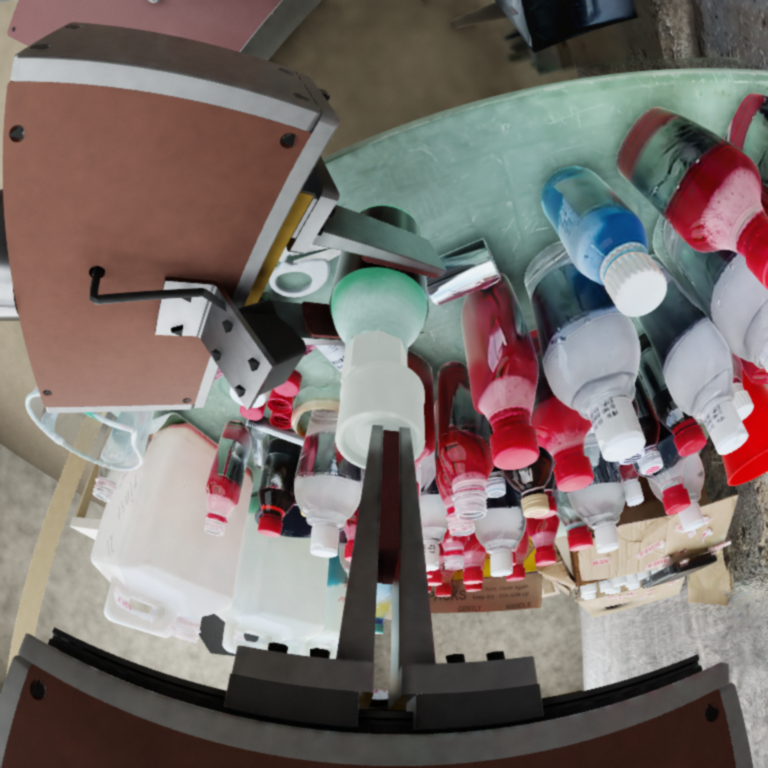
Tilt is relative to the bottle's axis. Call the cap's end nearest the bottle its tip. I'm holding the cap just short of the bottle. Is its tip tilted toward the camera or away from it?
Away from the camera.
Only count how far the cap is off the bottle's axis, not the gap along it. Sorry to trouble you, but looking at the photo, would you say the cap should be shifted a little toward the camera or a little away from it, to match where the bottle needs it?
away
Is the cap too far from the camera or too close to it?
Too close to the camera, by 1.9 mm.
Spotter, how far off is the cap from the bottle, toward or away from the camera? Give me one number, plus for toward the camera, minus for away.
+1.9 mm
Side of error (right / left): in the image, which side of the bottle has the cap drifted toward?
Right
